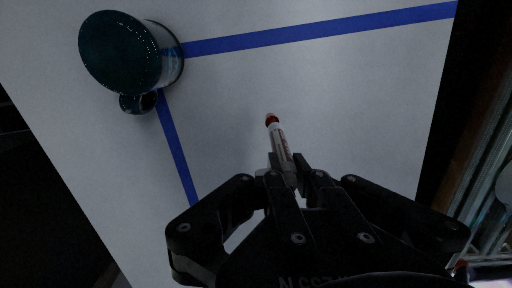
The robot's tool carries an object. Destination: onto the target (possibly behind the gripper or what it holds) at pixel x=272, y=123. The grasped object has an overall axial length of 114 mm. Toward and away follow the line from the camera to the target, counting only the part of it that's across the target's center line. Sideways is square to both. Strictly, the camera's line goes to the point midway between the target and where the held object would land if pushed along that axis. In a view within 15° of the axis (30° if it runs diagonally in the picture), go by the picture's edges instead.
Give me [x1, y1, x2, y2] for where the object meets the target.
[210, 60, 310, 160]
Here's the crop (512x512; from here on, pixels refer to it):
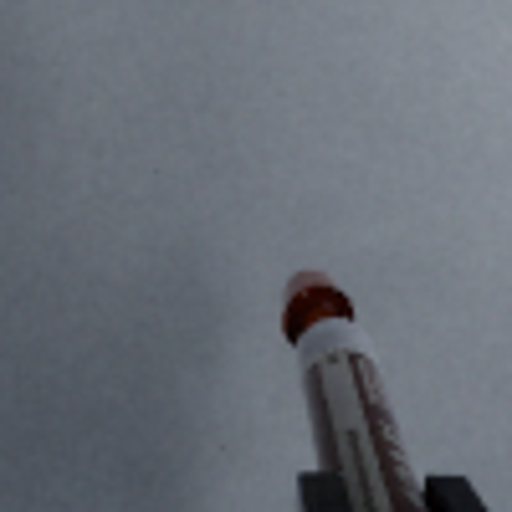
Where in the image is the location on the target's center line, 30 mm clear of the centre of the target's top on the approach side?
[337, 367]
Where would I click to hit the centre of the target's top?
[321, 326]
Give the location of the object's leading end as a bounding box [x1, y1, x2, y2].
[295, 317, 371, 386]
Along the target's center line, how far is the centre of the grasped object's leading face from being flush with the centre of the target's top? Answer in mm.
Unclear at this size: about 7 to 33 mm. A closer look would settle it.
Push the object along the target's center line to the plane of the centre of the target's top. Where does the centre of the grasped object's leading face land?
[322, 325]
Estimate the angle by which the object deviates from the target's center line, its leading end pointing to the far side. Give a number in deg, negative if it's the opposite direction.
-5
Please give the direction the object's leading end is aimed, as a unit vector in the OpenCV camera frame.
[-0.03, -0.49, 0.87]
